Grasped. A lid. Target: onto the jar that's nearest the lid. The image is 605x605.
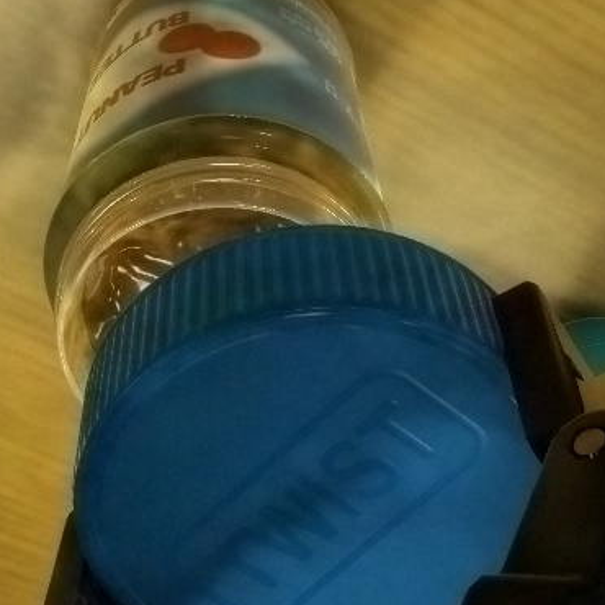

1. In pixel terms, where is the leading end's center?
[312, 417]

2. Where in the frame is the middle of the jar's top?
[221, 342]

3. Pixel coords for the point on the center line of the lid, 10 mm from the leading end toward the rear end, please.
[317, 462]

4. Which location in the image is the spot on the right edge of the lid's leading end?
[537, 404]

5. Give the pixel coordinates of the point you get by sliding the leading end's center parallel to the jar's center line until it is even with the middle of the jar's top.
[299, 278]

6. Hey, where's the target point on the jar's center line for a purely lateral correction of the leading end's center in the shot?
[221, 487]

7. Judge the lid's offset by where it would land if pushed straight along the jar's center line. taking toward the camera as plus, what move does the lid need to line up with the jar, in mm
-14.1 mm

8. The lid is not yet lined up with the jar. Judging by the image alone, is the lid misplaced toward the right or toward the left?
Toward the right

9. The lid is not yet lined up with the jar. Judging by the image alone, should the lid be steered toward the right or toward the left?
Toward the left

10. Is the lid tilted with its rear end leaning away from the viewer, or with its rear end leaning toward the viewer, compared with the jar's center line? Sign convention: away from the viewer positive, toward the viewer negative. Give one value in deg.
-1

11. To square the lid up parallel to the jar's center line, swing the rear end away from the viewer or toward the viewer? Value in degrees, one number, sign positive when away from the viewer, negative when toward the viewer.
1

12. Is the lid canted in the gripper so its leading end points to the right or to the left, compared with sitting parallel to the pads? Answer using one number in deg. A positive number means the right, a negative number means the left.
0
